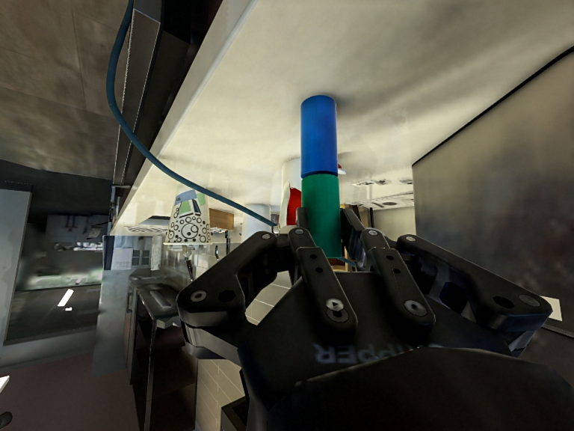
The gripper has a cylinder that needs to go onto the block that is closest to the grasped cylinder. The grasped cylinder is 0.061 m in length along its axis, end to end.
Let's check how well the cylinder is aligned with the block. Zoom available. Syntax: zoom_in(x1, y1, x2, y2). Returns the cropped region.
zoom_in(260, 170, 390, 300)
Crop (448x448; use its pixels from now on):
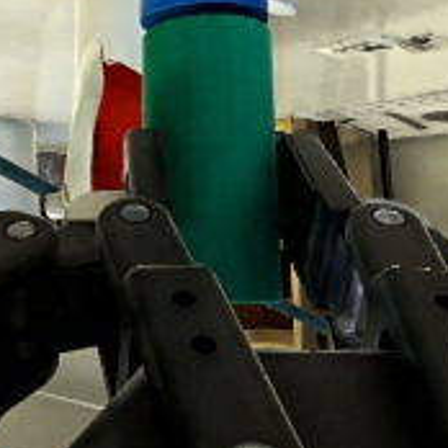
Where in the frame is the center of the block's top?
(203, 23)
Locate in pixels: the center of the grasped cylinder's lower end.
(205, 36)
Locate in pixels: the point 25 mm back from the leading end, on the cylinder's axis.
(208, 141)
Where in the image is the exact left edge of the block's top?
(139, 26)
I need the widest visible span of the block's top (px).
129
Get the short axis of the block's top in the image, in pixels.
39
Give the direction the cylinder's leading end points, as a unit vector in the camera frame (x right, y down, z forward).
[0.00, -0.98, 0.18]
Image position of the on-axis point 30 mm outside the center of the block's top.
(205, 151)
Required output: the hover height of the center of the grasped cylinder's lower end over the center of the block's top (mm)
2.8
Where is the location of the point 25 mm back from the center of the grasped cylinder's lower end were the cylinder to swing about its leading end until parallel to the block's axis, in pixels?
(207, 142)
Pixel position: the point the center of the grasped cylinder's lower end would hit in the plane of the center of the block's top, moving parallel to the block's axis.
(205, 24)
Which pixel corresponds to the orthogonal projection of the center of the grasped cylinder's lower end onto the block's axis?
(203, 35)
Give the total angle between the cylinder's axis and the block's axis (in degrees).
3
